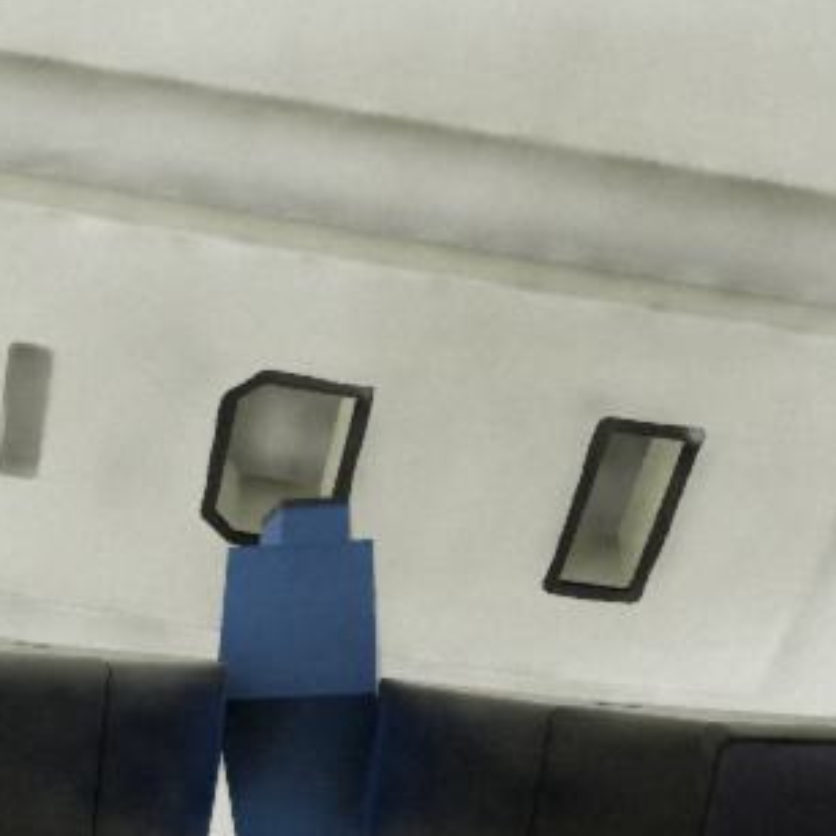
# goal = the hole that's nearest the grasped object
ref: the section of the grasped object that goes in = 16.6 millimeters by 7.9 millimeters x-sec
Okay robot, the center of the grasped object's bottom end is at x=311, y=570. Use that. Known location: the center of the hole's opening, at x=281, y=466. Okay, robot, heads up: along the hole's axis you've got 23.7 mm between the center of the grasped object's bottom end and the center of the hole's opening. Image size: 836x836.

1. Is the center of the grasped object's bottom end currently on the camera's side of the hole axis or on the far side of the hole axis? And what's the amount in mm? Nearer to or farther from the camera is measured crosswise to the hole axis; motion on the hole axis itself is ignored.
5.6 mm to the camera's side

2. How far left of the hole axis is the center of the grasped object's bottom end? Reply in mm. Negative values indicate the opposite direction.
-3.3

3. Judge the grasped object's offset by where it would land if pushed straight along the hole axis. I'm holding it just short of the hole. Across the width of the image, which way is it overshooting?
To the right.

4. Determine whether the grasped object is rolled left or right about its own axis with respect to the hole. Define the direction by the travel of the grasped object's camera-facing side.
left

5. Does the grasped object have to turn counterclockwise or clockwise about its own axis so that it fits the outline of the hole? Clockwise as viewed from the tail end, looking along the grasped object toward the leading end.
clockwise

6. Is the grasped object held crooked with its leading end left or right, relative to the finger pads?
left

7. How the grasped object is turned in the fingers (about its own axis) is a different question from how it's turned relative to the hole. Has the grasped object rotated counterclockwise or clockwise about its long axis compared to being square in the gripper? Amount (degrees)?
10° counterclockwise

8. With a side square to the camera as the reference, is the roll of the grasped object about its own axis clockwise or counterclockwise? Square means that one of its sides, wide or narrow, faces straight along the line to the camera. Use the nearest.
counterclockwise
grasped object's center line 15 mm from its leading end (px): x=308, y=686
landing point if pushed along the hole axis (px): x=316, y=423
